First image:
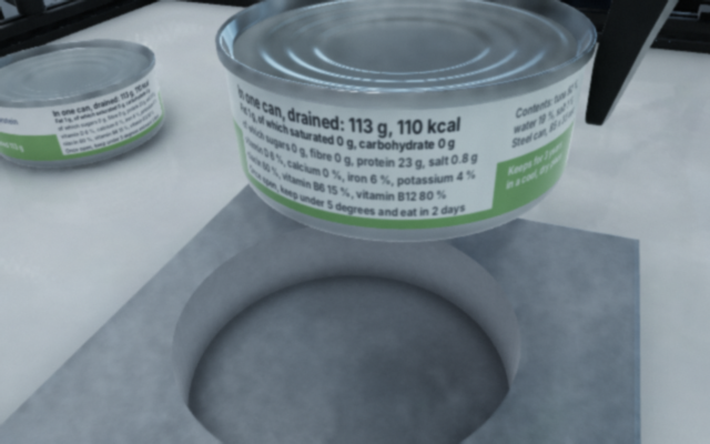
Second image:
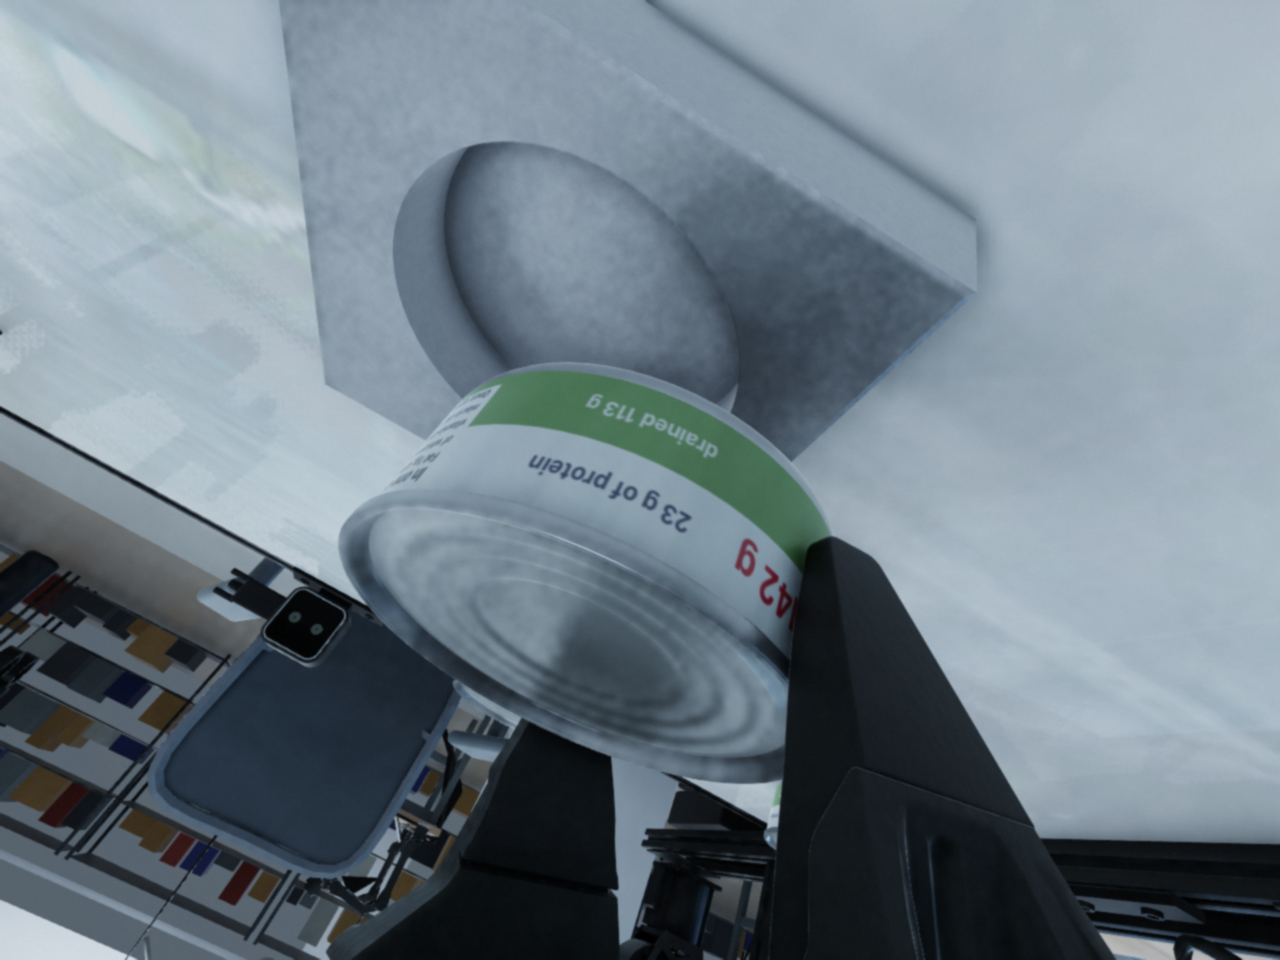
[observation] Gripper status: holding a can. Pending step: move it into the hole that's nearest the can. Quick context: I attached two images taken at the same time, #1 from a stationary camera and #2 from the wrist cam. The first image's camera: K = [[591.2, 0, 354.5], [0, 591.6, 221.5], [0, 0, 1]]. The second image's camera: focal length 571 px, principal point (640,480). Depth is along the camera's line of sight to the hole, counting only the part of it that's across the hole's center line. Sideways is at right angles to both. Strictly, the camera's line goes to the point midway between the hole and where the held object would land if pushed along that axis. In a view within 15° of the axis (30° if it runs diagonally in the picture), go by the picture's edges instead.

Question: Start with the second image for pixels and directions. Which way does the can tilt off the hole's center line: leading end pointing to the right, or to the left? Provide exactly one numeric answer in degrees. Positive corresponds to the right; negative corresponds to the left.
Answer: 0

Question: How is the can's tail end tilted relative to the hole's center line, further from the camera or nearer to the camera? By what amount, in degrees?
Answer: 0°

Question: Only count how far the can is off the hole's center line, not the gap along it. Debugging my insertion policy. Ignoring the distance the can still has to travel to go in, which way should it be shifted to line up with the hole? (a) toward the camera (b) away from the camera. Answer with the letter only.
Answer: a
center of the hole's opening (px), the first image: (345,319)
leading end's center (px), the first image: (400,155)
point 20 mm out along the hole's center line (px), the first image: (342,257)
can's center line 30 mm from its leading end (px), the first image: (401,43)
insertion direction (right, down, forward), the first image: [0.03, 0.82, 0.57]
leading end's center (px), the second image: (633,519)
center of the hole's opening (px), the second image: (558,345)
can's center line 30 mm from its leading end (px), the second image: (574,645)
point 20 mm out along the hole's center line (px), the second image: (516,398)
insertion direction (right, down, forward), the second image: [0.35, -0.71, 0.61]
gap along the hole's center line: 29.8 mm
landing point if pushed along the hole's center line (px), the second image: (678,426)
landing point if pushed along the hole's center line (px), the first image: (398,245)

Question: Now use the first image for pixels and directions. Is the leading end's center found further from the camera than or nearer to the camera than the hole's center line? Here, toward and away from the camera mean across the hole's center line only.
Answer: further
